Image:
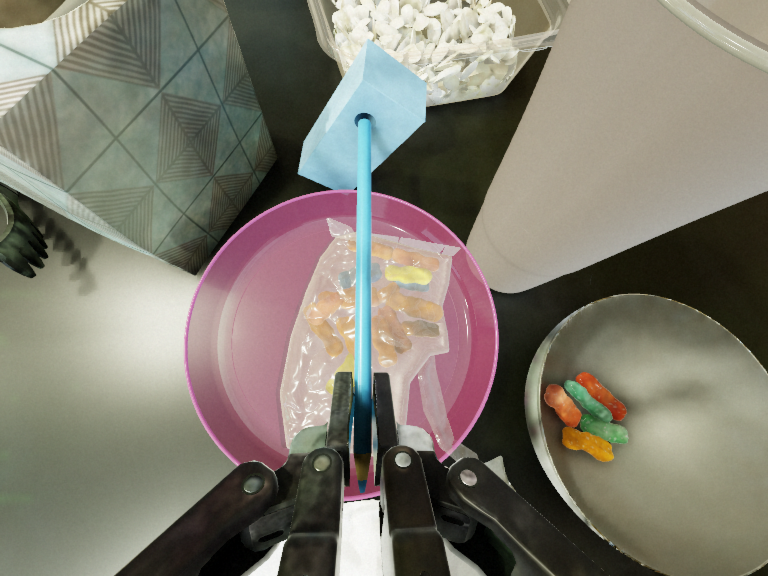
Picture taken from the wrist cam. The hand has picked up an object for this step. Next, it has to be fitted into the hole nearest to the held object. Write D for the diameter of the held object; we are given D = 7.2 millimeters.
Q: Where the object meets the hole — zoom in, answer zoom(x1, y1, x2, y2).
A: zoom(310, 90, 410, 190)
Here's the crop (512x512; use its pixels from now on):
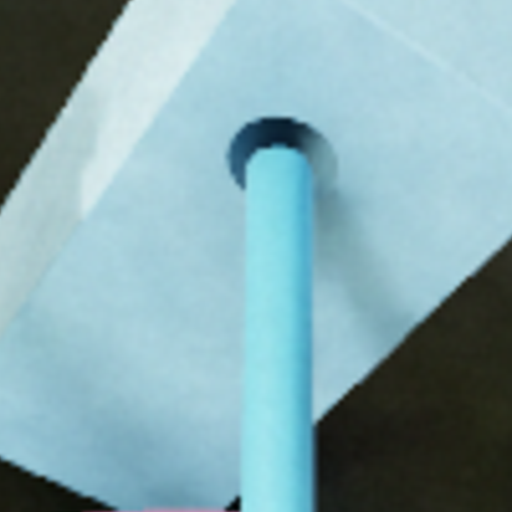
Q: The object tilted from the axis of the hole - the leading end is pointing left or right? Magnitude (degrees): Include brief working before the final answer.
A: Leading end at (279, 168)
30 mm back along its center line: (278, 401)
If it were straight, that would be at (252, 399)
The difference has a component of 26.3 px right
At about 9.93 px/mm, that's 26.3 / 9.93 = 2.6 mm
Its back end leans asin(2.6 / 30) = 5° that way, so its leading end points left
Answer: Left, 5 deg
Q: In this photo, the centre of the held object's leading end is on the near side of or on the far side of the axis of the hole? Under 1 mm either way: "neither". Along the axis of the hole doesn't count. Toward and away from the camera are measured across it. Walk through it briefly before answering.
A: Leading end at (279, 168), hole at (282, 163)
Gap along the axis ≈ 2.9 mm
Pushed straight in, it lands at (282, 147)
Its miss has a component of 16.0 px to the near side
Scale that way ≈ 7.44 px/mm
Offset = 16.0 / 7.44 = 2.2 mm
Answer: Near side
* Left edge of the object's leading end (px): (246, 165)
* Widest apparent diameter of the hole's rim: 113 px
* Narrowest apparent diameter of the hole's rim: 89 px
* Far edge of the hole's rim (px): (277, 206)
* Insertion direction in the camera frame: [0.07, -0.95, 0.32]
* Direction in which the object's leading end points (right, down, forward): [-0.01, -0.95, 0.31]
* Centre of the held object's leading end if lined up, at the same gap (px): (280, 184)
